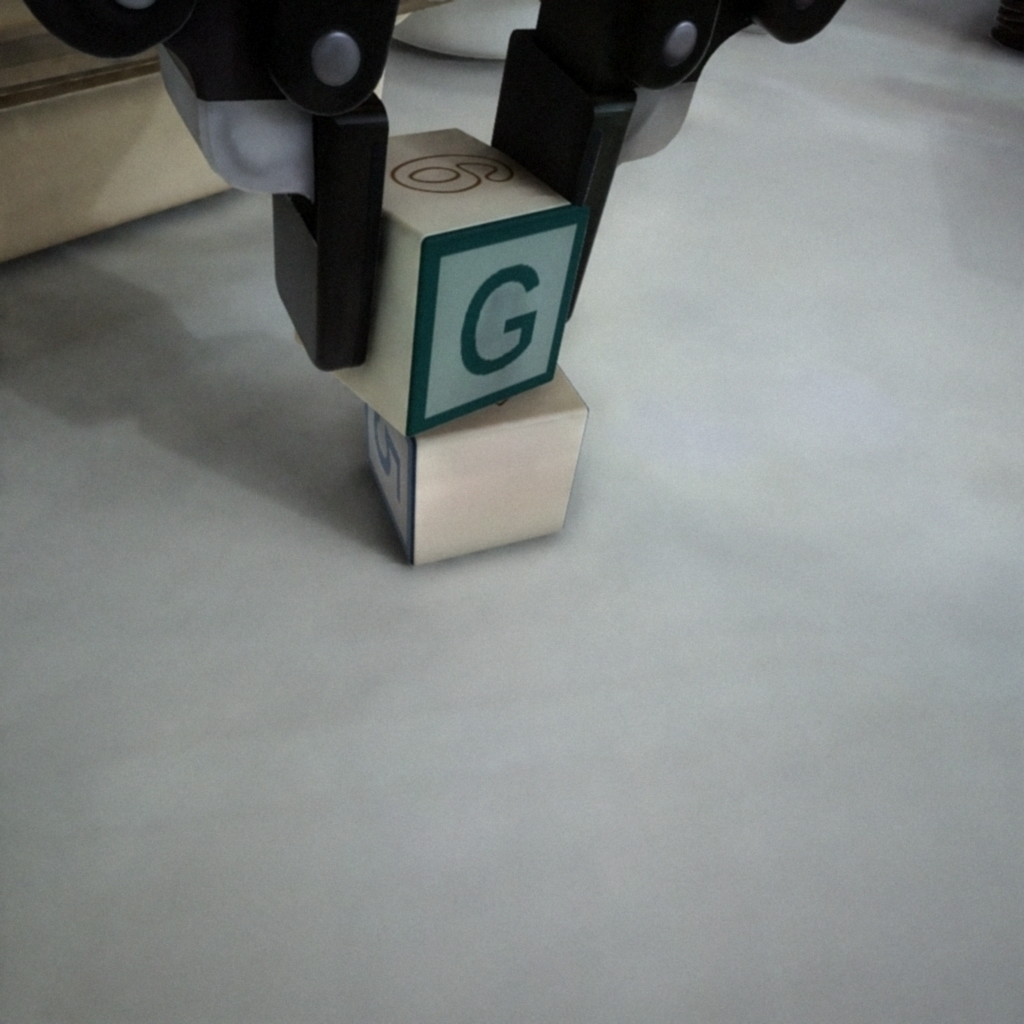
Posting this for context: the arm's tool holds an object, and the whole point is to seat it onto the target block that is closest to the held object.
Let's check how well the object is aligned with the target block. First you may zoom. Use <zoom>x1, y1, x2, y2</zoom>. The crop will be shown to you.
<zoom>130, 50, 720, 640</zoom>
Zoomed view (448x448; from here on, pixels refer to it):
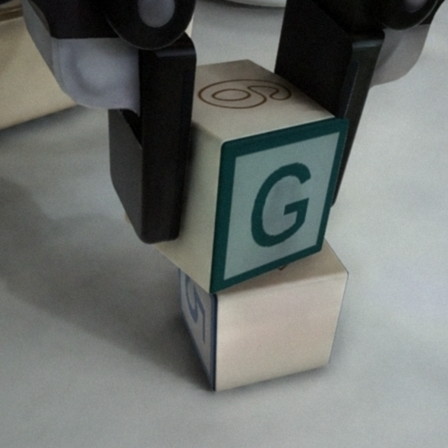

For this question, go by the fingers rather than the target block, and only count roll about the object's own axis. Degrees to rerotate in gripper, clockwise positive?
+13°

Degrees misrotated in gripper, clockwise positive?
-13°

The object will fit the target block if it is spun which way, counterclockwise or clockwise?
clockwise

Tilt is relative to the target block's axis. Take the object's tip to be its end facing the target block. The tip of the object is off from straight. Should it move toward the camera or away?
away

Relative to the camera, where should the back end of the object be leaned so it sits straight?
Toward the camera

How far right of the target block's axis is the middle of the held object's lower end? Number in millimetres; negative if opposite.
-7.8

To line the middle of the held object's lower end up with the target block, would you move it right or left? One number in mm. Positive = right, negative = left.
7.8

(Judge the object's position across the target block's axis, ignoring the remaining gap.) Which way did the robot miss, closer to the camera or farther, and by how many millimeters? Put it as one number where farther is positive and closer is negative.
-3.6 mm

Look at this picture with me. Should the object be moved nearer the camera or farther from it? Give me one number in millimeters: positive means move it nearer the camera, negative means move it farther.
-3.6 mm

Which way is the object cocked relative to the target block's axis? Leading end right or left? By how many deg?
left, 3°

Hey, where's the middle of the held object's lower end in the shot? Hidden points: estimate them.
(224, 237)

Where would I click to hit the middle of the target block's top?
(260, 241)

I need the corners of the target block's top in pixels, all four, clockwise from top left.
(174, 211), (297, 194), (351, 272), (215, 298)

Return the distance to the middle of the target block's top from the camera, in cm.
13.9 cm

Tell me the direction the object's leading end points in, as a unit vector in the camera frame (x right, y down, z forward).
[-0.15, 0.73, 0.66]

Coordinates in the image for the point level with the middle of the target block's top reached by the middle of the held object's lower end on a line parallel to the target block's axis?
(223, 248)

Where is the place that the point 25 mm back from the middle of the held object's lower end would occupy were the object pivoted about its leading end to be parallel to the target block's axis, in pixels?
(227, 125)
